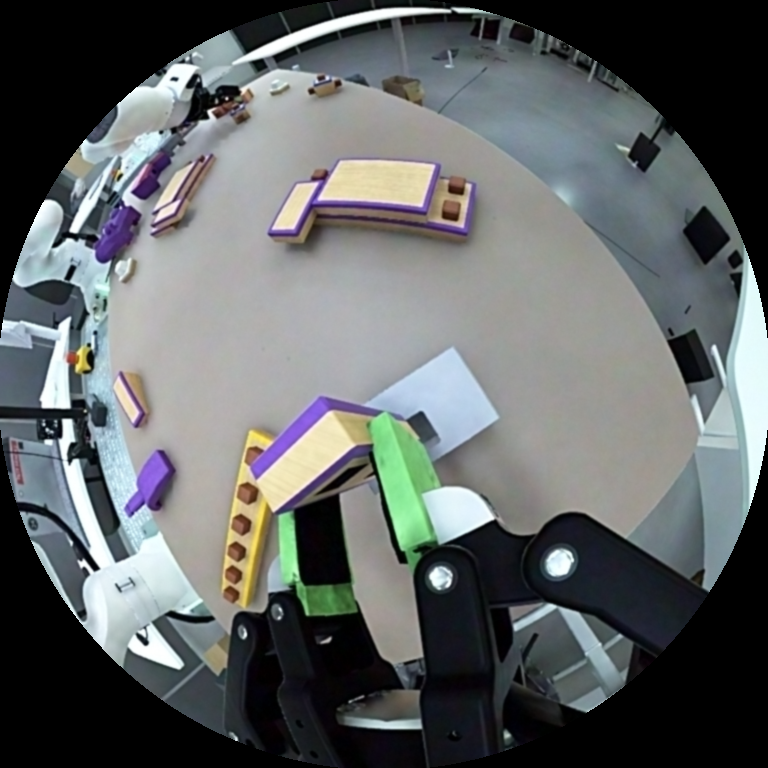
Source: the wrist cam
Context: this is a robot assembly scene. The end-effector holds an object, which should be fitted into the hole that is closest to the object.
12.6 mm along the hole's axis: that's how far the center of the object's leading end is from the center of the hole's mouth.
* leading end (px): [384, 448]
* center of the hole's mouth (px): [402, 443]
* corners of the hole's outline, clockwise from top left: [364, 445], [421, 409], [442, 441], [383, 476]
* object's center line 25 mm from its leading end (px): [361, 452]
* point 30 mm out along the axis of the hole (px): [395, 453]
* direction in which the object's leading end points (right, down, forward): [0.34, 0.17, 0.92]
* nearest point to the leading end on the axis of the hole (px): [399, 447]

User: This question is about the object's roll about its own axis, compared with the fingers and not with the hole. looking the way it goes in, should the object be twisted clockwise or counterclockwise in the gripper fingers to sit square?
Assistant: clockwise

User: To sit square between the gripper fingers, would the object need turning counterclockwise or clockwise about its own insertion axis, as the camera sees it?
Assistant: Clockwise

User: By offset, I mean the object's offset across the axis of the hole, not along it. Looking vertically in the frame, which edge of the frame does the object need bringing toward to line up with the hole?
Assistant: The top edge

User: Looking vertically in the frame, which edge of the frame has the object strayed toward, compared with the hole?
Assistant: The bottom edge

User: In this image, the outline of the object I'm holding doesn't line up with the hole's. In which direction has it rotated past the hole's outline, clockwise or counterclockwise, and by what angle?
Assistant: Counterclockwise, 8°.

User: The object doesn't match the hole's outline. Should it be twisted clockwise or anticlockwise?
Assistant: clockwise

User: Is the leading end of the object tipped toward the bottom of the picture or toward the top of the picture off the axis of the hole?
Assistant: down

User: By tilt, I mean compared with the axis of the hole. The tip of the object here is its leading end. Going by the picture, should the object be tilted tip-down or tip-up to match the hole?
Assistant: tip-up
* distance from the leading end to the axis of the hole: 6.9 mm
